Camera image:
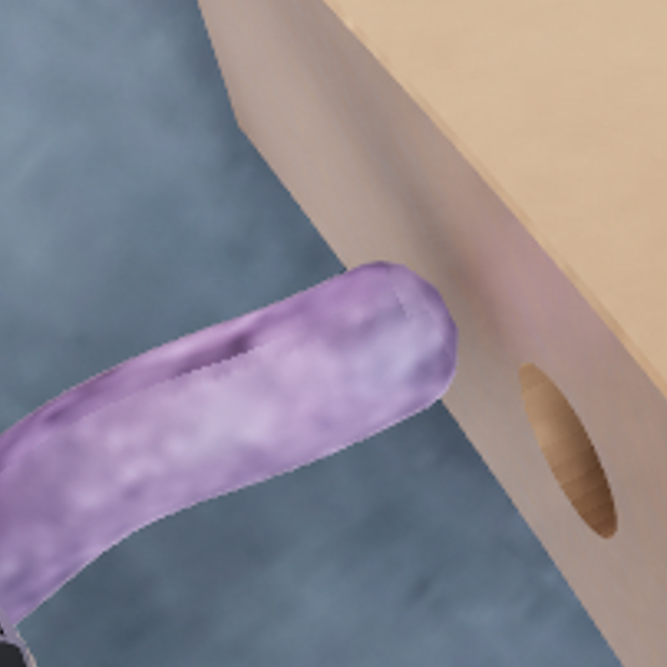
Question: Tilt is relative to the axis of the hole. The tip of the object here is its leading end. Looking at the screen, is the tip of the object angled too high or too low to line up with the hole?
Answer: Too low
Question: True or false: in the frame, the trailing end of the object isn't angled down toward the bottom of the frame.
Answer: True
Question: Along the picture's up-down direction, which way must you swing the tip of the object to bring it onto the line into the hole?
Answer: Upward
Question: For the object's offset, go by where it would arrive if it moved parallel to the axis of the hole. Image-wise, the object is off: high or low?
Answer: High
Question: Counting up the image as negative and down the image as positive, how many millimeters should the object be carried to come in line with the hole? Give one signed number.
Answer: +16 mm
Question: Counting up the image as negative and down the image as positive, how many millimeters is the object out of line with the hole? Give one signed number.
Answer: -16 mm
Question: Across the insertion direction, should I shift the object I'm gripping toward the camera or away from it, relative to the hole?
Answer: I should shift it toward the camera.
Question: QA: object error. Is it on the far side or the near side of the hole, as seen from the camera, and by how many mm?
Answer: Far side, 6 mm
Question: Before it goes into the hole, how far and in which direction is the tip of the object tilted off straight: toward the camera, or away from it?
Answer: 11° toward the camera
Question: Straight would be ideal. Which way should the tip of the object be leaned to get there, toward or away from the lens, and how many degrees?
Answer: Away from the lens, 11°
